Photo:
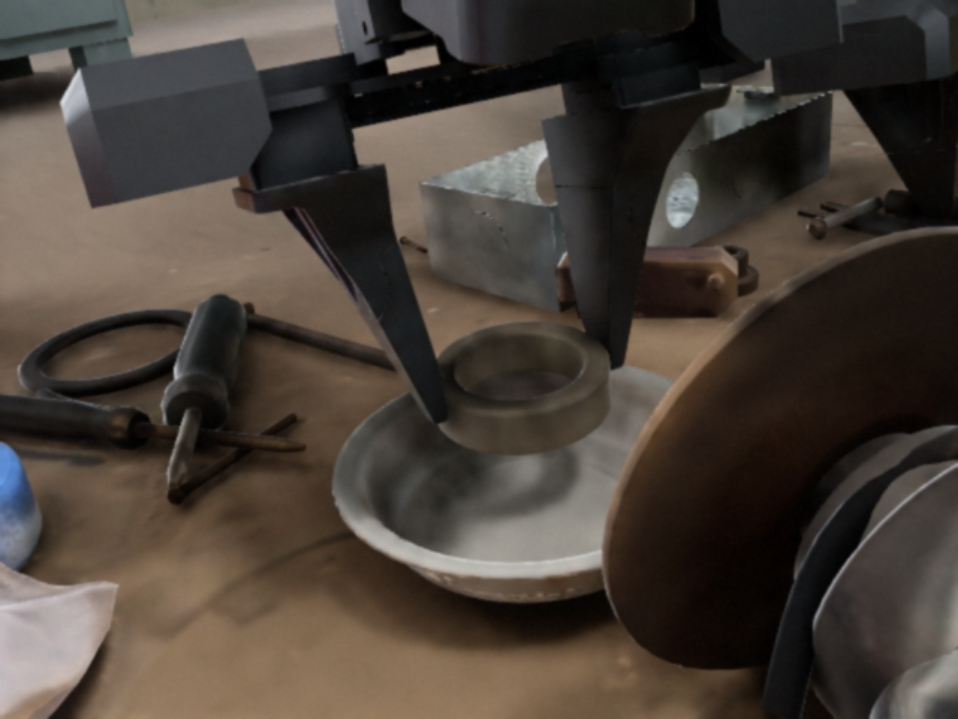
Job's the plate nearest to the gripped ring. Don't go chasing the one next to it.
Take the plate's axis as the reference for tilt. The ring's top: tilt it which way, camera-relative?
Away from the camera.
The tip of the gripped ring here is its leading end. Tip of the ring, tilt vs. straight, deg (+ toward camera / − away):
-4°
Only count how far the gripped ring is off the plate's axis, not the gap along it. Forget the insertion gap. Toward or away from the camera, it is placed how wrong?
Too far away from the camera
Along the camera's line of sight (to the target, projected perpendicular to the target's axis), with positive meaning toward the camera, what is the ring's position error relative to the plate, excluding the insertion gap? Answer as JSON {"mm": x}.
{"mm": -18}
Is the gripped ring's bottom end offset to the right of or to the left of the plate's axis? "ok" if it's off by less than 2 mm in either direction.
ok
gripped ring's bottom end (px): (522, 405)
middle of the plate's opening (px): (529, 446)
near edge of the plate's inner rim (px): (541, 563)
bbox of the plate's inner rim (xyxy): [345, 363, 718, 564]
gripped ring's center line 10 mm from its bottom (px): (519, 374)
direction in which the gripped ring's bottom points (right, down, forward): [0.11, 0.86, 0.50]
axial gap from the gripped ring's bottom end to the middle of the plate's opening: 3 mm
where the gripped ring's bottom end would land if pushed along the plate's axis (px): (523, 413)
